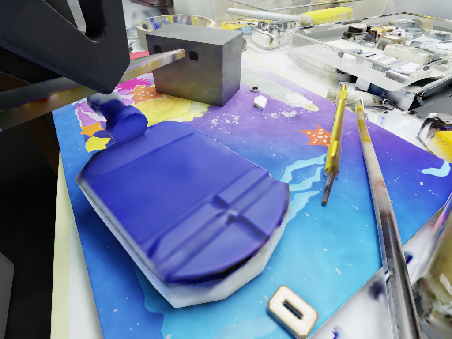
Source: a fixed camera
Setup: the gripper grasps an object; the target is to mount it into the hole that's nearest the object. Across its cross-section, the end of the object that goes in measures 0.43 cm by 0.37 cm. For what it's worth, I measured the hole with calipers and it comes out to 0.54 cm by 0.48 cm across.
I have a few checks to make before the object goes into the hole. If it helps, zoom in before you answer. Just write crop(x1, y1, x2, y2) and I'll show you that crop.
crop(140, 10, 240, 110)
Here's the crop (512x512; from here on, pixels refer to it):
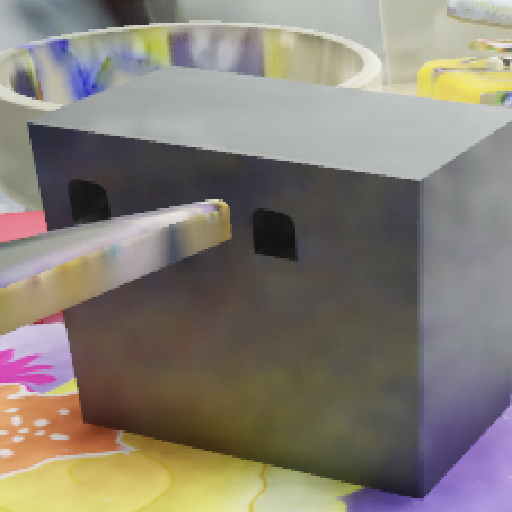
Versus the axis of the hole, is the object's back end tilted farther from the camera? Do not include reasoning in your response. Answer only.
no
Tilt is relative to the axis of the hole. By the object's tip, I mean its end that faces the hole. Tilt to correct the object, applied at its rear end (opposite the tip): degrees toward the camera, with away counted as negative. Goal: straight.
-10°
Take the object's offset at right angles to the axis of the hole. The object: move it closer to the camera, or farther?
Farther
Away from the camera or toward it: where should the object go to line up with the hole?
Away from it
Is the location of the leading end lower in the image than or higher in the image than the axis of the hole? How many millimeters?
higher, 4 mm
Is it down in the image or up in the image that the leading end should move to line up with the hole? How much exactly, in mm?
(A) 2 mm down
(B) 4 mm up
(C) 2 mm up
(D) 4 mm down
D
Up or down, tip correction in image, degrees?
Up 5°
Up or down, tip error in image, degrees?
Down 5°
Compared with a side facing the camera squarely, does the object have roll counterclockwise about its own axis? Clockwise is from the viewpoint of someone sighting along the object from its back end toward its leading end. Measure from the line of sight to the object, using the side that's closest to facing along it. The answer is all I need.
no
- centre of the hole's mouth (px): (274, 234)
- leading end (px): (222, 217)
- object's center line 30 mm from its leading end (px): (60, 268)
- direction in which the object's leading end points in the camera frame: [0.30, -0.52, 0.80]
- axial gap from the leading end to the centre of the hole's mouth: 11 mm
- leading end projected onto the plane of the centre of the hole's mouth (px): (276, 186)
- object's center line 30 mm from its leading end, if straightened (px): (37, 321)
